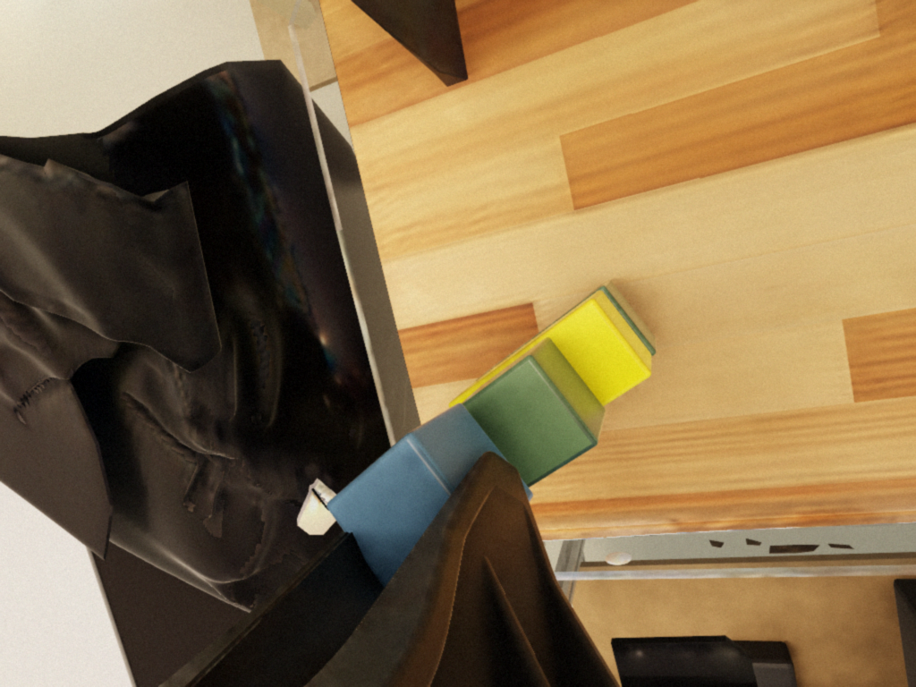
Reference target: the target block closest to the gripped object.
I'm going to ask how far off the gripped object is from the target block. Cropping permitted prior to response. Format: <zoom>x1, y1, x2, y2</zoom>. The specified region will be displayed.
<zoom>280, 227, 740, 687</zoom>
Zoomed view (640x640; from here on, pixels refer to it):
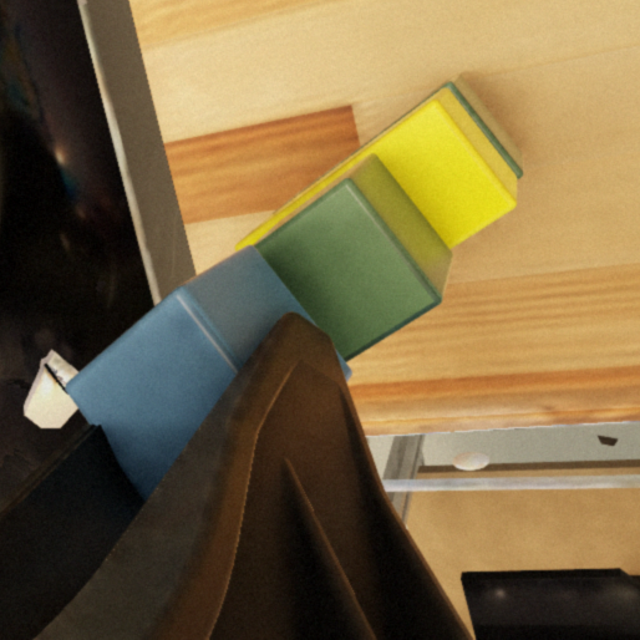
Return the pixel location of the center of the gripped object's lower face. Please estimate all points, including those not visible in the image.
[247, 349]
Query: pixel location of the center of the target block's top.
[335, 281]
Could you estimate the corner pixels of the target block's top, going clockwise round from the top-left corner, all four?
[233, 260], [347, 176], [445, 303], [323, 379]
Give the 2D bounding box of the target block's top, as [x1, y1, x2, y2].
[233, 176, 445, 379]
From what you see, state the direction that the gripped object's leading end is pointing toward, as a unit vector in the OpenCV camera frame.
[0.38, -0.13, 0.91]
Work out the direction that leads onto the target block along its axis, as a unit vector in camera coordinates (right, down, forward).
[0.32, -0.19, 0.93]
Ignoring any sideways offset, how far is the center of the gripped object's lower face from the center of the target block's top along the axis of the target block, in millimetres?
11.9 mm
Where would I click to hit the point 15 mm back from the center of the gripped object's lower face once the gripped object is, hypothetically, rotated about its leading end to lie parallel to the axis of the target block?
[218, 386]
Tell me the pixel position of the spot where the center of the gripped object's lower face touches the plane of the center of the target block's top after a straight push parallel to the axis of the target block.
[267, 324]
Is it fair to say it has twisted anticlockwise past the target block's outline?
Yes
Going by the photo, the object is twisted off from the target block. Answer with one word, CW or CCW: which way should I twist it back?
CW
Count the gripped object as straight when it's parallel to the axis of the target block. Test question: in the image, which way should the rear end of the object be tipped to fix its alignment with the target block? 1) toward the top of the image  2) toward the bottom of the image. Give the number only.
2
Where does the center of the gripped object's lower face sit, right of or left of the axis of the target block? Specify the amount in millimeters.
13.5 mm left
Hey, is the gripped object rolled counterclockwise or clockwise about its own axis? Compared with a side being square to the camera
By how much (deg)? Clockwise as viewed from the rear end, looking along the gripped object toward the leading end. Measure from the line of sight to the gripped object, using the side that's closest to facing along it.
4° clockwise
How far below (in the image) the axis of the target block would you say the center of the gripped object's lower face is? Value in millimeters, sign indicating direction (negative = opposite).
+10.7
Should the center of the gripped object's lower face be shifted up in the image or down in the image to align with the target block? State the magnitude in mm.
10.7 mm up
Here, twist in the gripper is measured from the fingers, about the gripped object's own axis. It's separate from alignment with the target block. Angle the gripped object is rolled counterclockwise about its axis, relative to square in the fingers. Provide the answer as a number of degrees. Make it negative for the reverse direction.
+13
